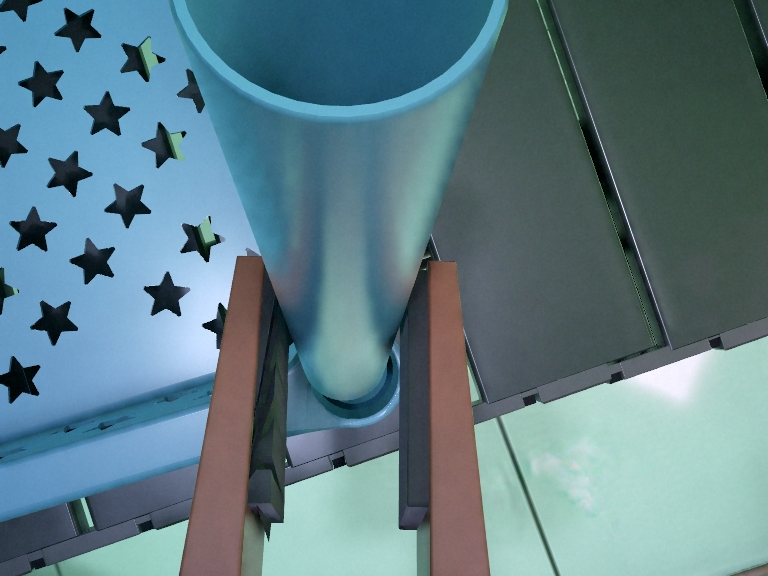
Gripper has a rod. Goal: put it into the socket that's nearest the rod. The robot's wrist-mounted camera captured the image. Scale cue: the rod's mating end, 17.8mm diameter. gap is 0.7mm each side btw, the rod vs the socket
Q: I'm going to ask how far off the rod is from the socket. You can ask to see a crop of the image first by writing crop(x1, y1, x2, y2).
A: crop(180, 280, 420, 520)
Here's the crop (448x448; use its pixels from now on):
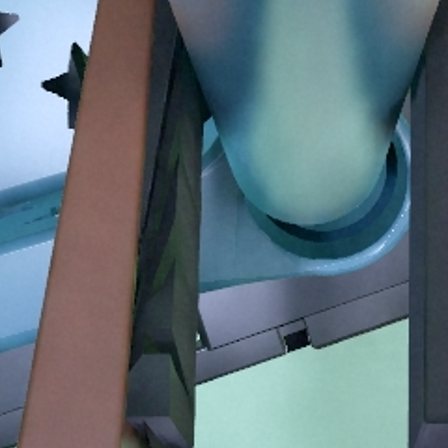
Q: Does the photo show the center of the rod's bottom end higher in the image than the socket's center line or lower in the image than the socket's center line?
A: higher
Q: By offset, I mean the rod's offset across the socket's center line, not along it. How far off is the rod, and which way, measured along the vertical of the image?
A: 3.5 mm toward the top
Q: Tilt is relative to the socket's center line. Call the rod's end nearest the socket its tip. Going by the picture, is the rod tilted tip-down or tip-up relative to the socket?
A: tip-down
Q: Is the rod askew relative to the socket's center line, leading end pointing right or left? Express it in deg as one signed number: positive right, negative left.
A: 0
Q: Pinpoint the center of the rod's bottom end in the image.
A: (307,149)
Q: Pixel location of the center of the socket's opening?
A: (324,176)
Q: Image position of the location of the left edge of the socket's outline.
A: (241,176)
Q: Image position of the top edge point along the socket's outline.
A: (325,93)
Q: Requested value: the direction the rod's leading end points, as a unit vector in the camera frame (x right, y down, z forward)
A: [-0.04, 0.27, 0.96]
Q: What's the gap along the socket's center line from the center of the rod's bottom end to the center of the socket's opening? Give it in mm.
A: Can't tell exactly from nearly end-on: about 0 to 16 mm. A look from the side would help.
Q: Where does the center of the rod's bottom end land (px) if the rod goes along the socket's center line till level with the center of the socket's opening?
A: (307,147)
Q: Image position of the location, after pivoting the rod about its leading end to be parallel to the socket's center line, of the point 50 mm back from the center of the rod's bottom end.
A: (306,179)
